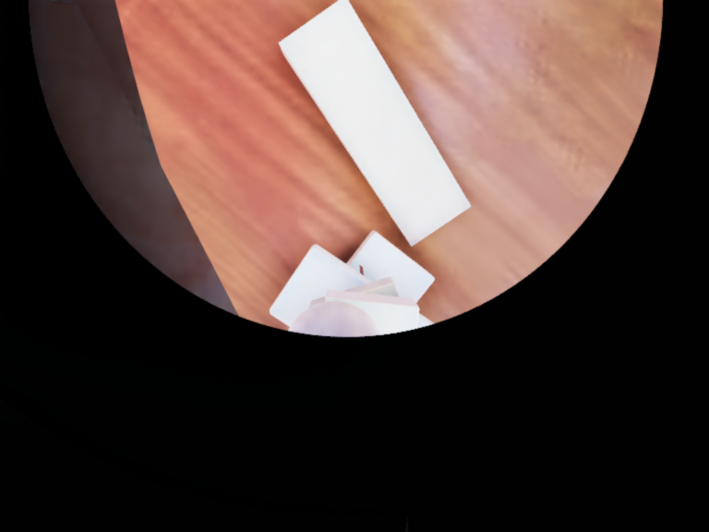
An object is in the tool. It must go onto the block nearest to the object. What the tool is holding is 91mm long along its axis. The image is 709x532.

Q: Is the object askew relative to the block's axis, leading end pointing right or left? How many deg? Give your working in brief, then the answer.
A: Leading end at (333, 350)
10 mm back along its center line: (333, 357)
If it were straight, that would be at (333, 360)
The difference has a component of 0.5 px right
At about 3.52 px/mm, that's 0.5 / 3.52 = 0.1 mm
Its tail end leans asin(0.1 / 10) = 1° that way, so its leading end points left
=> 1° left
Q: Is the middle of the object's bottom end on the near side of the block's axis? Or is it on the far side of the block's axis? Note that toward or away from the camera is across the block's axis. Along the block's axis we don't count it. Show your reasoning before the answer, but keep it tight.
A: Leading end at (333, 350), block at (367, 349)
Gap along the axis ≈ 2.9 mm
Pushed straight on, it lands at (333, 348)
Its miss has a component of 2.3 px to the near side
Scale that way ≈ 3.18 px/mm
Offset = 2.3 / 3.18 = 0.7 mm
=> Near side
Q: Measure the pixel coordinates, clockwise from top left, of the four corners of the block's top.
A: (324, 296), (420, 306), (408, 400), (315, 391)
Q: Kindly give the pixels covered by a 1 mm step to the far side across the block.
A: 3.2
